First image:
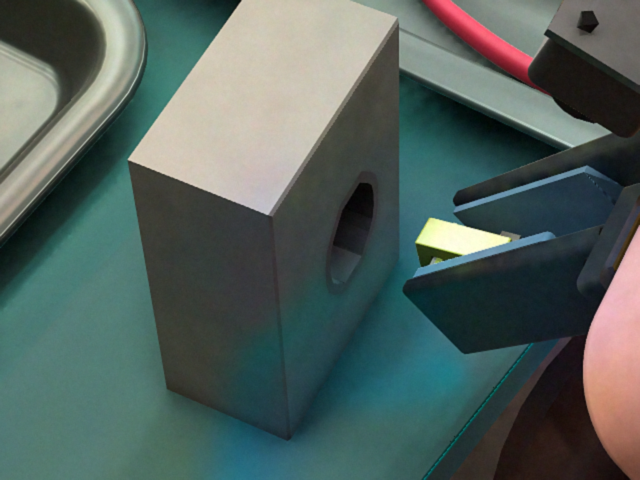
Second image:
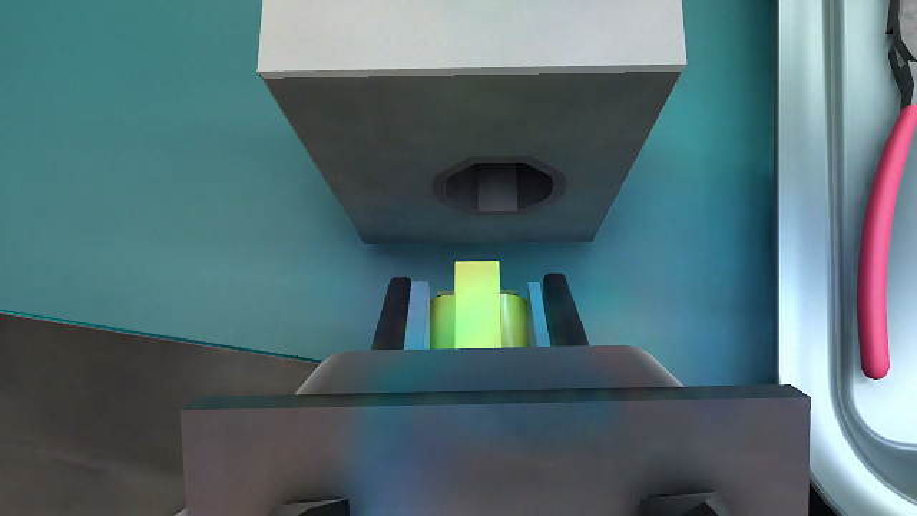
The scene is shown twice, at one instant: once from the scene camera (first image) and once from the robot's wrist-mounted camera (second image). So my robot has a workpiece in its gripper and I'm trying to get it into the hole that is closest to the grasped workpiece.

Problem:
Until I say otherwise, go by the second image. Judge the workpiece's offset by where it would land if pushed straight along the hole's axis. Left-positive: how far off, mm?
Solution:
4 mm
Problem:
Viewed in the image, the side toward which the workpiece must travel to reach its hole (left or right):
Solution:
Right
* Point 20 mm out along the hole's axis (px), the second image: [499, 283]
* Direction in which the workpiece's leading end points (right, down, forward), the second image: [0.00, -0.91, 0.42]
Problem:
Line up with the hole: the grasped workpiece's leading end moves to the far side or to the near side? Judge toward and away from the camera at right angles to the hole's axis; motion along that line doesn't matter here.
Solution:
Far side
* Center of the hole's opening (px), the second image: [498, 189]
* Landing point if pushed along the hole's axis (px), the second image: [477, 178]
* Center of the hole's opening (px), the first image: [352, 233]
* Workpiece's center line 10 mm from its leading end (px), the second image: [478, 336]
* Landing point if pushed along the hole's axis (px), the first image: [343, 231]
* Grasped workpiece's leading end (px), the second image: [477, 287]
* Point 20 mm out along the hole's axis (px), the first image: [429, 263]
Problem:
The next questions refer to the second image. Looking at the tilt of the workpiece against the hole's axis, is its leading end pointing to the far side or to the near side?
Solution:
Far side
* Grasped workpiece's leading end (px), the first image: [429, 265]
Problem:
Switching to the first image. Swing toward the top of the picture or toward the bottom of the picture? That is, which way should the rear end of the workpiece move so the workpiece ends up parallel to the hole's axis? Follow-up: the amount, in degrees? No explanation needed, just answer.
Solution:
Down, 6 degrees
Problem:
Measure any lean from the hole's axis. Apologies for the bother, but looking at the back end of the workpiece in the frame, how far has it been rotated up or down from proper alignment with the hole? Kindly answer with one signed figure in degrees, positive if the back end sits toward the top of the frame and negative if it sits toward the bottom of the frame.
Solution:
+6°
